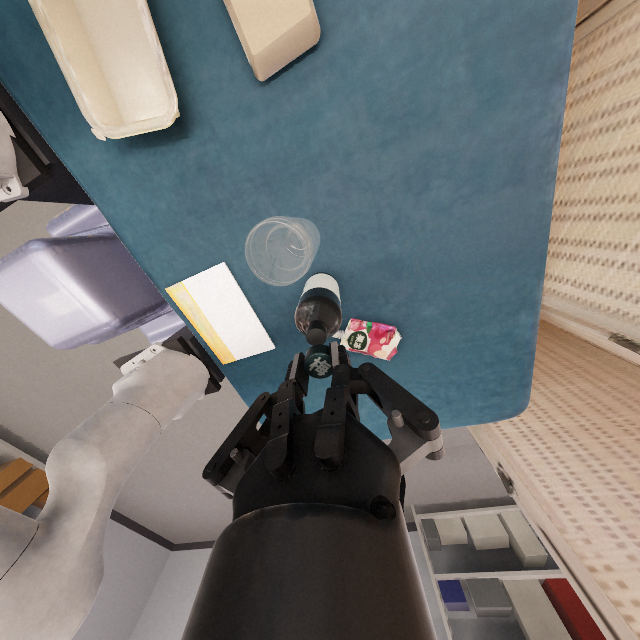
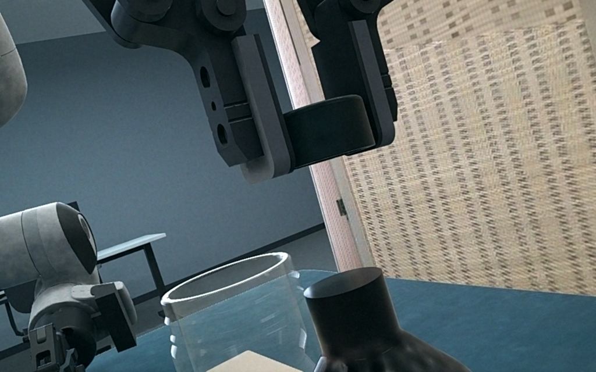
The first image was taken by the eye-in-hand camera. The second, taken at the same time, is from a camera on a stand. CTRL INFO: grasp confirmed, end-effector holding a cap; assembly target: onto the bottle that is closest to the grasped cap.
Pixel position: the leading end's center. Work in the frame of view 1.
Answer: (320, 357)
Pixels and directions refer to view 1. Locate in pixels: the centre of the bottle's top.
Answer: (316, 337)
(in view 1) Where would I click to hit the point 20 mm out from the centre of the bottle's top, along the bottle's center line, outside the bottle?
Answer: (314, 347)
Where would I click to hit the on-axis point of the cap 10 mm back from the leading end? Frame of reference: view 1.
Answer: (320, 363)
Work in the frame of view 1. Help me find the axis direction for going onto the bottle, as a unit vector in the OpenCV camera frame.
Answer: [0.05, -0.45, 0.89]
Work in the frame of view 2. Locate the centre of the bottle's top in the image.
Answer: (342, 281)
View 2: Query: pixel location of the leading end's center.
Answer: (326, 159)
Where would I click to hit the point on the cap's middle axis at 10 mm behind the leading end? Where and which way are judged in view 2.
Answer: (316, 126)
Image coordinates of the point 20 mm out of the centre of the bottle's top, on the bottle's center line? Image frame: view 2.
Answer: (321, 217)
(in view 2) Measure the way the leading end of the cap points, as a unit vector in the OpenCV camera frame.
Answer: [0.29, 0.96, 0.01]
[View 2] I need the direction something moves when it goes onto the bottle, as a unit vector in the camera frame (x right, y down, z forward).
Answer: [0.31, 0.95, 0.05]
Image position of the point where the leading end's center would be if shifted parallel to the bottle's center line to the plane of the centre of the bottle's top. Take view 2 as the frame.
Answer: (362, 274)
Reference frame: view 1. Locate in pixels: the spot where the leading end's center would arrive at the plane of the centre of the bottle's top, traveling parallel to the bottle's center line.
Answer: (321, 337)
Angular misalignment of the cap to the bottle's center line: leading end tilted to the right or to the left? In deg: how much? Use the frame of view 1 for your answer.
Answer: 1° left
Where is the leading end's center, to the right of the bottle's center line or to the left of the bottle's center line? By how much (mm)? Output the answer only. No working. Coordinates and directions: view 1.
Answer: 6.3 mm right
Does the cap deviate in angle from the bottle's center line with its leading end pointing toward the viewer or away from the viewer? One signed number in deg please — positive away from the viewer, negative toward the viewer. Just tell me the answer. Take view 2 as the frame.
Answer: -2
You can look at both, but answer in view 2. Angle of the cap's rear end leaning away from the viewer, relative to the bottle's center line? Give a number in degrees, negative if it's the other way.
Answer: 2
